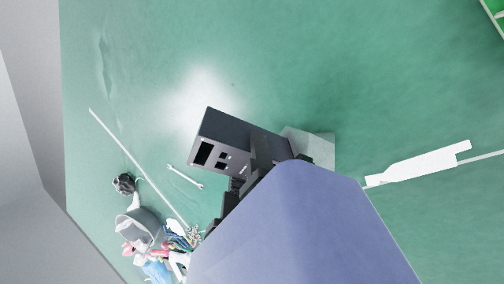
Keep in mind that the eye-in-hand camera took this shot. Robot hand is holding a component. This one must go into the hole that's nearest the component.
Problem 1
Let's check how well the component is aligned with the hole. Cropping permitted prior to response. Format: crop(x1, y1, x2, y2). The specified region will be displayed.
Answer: crop(170, 90, 340, 260)
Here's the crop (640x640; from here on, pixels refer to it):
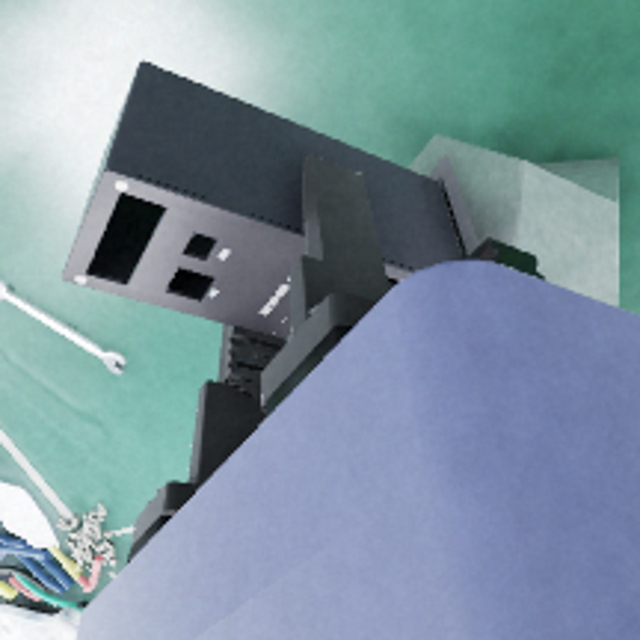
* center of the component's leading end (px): [417, 274]
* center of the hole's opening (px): [415, 270]
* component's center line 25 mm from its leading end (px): [347, 250]
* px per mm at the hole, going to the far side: 1.8
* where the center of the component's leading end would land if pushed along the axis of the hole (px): [418, 274]
